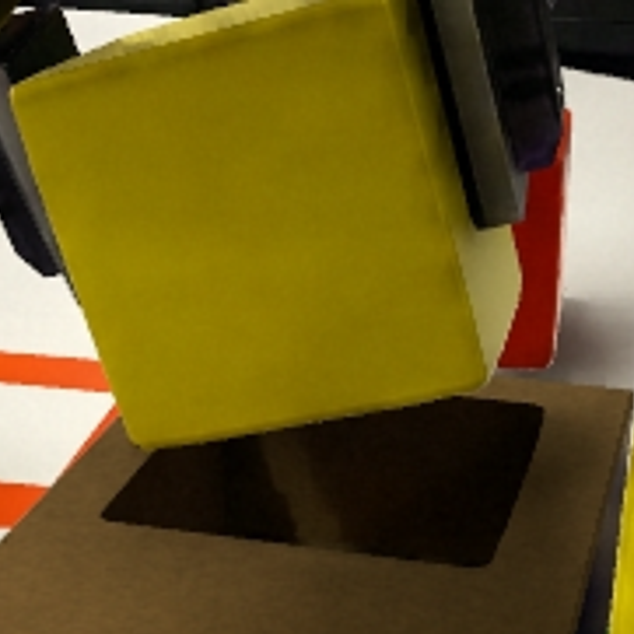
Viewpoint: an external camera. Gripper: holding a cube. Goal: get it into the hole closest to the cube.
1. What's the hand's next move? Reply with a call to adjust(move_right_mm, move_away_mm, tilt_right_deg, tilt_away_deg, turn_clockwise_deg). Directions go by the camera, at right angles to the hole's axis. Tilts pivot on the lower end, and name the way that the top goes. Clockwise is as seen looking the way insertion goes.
adjust(-0.4, -0.7, 14, -6, 4)
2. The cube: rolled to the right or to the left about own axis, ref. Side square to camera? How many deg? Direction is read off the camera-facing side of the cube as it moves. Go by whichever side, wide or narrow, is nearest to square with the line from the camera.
16 degrees left
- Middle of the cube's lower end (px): x=342, y=366
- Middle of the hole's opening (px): x=339, y=458
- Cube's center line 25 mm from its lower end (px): x=297, y=196
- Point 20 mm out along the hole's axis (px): x=339, y=331
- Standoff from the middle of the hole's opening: 14.4 mm
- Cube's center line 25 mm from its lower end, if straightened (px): x=342, y=195
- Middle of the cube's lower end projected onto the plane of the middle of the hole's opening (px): x=342, y=456
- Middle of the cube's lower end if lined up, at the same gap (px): x=339, y=368
